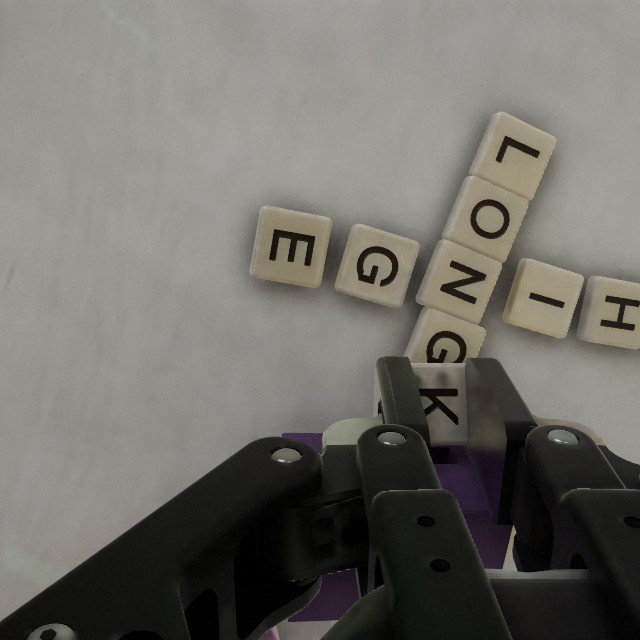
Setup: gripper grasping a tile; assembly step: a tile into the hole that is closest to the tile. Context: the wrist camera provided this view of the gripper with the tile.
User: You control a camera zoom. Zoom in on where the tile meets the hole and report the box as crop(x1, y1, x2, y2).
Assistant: crop(310, 300, 540, 530)
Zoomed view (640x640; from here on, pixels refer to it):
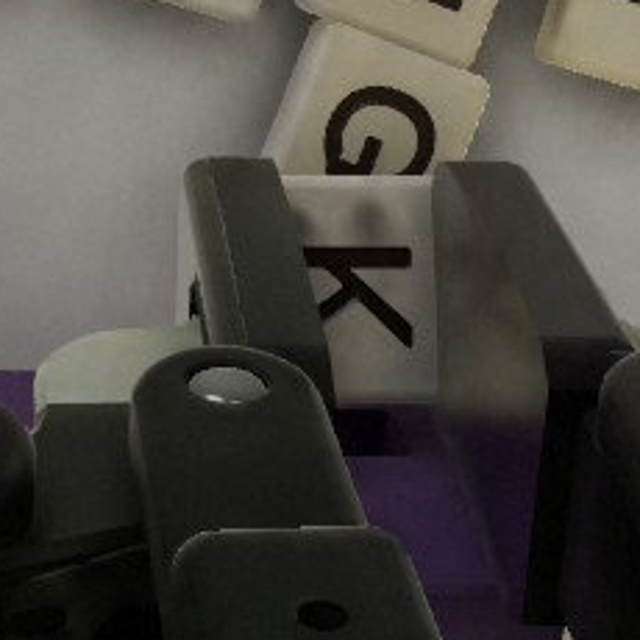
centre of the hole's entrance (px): x=281, y=431
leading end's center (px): x=341, y=403
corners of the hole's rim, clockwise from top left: x=144, y=407, x=388, y=410, x=419, y=456, x=166, y=454
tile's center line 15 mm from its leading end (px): x=338, y=226
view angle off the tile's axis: 89°
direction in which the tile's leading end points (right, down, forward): [0.00, 0.99, -0.15]
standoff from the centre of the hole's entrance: 3 mm
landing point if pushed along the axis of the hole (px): x=335, y=439
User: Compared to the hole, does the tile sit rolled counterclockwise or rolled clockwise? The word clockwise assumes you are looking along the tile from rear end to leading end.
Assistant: clockwise
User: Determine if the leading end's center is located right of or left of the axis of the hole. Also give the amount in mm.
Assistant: right, 5 mm
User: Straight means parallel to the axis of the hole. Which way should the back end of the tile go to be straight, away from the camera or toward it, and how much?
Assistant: Toward the camera, 26 degrees.
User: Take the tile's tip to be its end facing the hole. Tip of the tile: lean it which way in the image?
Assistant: Left
